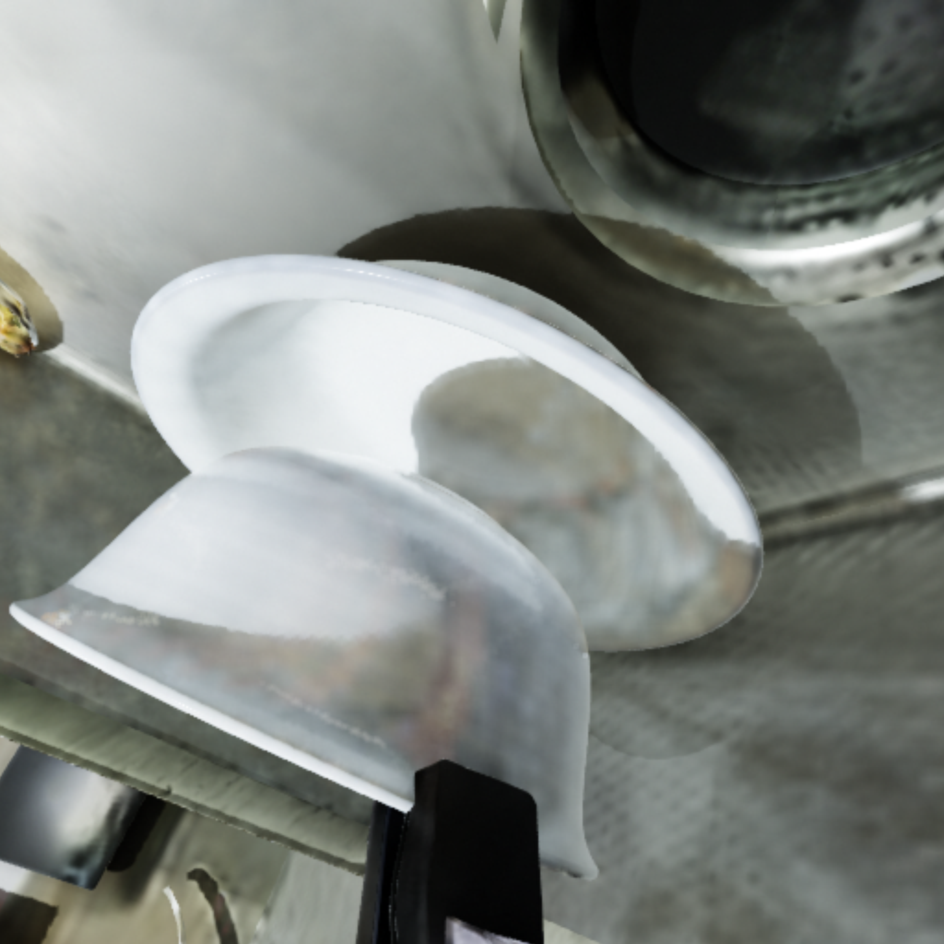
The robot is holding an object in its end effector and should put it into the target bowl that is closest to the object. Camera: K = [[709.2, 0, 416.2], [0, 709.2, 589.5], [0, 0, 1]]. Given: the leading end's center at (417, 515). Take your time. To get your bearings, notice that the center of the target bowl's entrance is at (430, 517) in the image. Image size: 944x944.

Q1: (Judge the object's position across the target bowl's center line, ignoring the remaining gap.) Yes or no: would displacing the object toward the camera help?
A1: No
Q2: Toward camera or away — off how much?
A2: 15.5 mm toward the camera.
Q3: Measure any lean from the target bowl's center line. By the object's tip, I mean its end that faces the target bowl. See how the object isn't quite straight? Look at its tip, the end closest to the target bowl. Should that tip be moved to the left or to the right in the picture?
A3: Left
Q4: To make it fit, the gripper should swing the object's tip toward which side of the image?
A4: Left
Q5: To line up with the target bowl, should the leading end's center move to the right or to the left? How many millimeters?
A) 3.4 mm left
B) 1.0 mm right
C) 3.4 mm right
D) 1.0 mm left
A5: C
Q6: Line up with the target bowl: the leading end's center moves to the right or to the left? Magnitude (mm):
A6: right, 3.4 mm
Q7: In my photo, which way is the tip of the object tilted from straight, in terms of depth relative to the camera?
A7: Toward the camera
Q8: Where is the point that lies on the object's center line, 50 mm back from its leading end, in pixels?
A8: (338, 685)
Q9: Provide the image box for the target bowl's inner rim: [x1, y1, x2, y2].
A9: [154, 284, 741, 645]
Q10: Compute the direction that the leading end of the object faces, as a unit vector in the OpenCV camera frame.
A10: [0.41, -0.89, 0.21]
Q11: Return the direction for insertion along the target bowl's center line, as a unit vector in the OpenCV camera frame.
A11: [0.36, -0.87, 0.32]
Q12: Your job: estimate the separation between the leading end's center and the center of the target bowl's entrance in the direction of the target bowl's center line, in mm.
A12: 8.1 mm
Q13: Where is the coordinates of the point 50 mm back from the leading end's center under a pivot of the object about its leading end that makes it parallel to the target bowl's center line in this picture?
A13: (344, 685)
